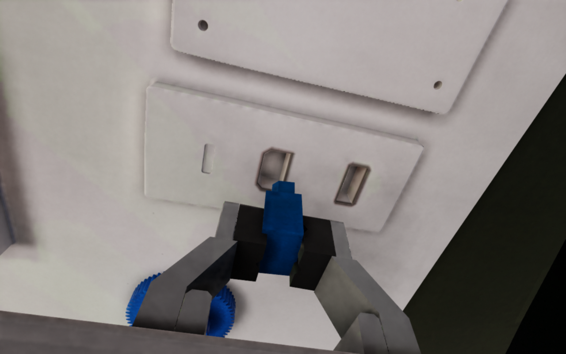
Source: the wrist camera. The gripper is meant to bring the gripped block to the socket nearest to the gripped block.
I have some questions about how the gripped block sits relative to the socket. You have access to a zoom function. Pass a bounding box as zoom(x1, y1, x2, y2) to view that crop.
zoom(230, 120, 400, 290)
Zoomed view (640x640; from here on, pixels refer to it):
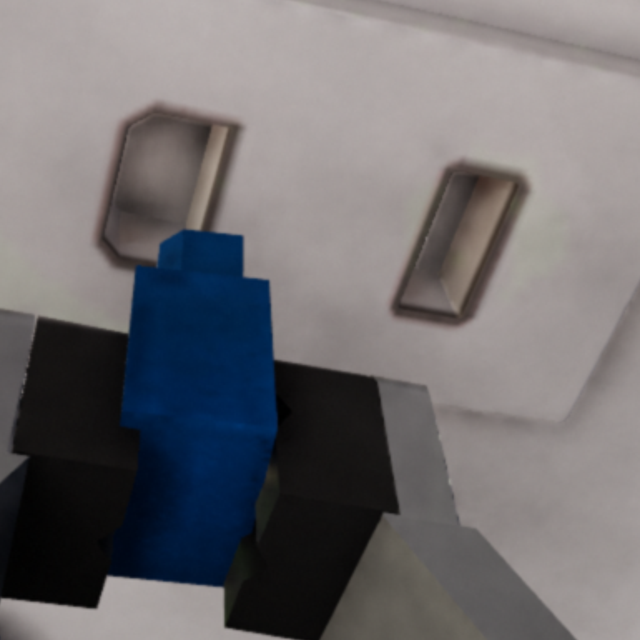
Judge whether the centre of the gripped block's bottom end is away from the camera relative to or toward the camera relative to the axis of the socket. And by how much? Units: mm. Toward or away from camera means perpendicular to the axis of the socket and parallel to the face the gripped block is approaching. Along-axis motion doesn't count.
0 mm
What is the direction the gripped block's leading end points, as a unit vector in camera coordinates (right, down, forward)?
[0.02, -0.60, 0.80]
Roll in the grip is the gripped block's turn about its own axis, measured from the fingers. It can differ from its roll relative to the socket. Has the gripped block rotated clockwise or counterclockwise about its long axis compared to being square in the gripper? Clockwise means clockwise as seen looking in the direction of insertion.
counterclockwise
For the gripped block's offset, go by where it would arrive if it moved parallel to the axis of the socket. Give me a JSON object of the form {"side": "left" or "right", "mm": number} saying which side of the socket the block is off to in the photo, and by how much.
{"side": "right", "mm": 2}
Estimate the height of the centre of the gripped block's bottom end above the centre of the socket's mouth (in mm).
22 mm
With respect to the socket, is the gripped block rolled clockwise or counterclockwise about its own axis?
counterclockwise
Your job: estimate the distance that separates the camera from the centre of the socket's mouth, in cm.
13.2 cm
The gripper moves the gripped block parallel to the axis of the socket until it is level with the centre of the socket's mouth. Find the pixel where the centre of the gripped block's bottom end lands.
(180, 189)
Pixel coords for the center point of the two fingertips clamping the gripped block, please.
(187, 385)
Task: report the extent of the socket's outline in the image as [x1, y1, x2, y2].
[104, 115, 227, 270]
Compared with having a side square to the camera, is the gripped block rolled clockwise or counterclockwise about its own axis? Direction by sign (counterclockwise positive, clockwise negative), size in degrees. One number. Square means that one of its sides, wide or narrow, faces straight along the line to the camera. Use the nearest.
-6
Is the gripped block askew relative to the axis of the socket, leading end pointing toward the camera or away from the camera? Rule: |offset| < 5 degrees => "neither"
toward
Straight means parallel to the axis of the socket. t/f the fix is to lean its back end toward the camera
true
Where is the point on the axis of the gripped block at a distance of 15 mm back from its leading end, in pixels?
(187, 406)
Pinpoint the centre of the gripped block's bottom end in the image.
(191, 295)
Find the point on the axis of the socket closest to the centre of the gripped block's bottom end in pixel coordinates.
(171, 301)
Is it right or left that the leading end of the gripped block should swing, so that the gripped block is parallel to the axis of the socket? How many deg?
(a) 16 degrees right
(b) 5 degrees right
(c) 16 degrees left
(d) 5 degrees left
d
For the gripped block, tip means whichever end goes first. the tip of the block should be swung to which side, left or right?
left
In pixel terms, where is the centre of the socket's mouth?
(163, 194)
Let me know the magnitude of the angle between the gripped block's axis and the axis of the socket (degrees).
8 degrees
